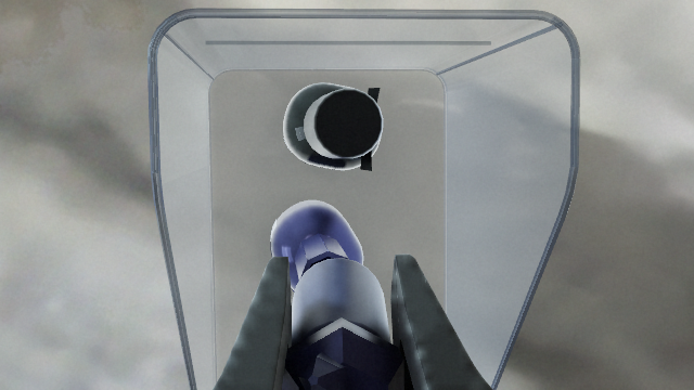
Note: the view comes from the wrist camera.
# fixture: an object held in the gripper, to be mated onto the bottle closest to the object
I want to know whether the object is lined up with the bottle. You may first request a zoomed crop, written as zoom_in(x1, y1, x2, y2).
zoom_in(260, 170, 480, 390)
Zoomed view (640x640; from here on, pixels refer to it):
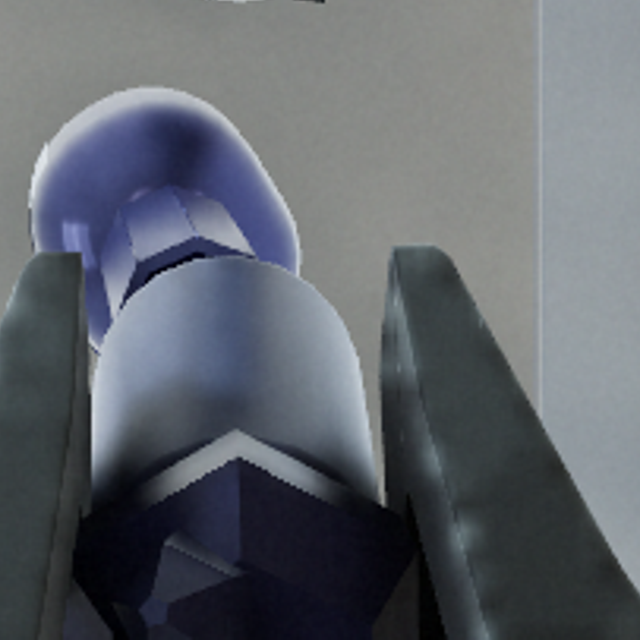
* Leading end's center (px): x=227, y=381
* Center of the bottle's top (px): x=198, y=320
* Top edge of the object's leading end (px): x=227, y=253
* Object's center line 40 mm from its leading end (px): x=237, y=587
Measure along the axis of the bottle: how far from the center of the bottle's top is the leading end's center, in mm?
Hard to tell when looking along the axis: roughly 32 to 53 mm. A side view would settle it.
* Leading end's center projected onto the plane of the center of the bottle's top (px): x=196, y=301
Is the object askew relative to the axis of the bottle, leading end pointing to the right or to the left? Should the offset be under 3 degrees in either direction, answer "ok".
Right
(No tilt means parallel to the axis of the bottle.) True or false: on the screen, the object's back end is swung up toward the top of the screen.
False
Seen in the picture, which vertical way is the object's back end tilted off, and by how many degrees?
Down, 5°
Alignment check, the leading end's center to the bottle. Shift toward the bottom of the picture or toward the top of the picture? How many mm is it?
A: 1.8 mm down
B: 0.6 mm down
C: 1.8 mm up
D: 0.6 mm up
A
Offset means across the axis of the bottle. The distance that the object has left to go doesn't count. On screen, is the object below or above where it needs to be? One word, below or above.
above
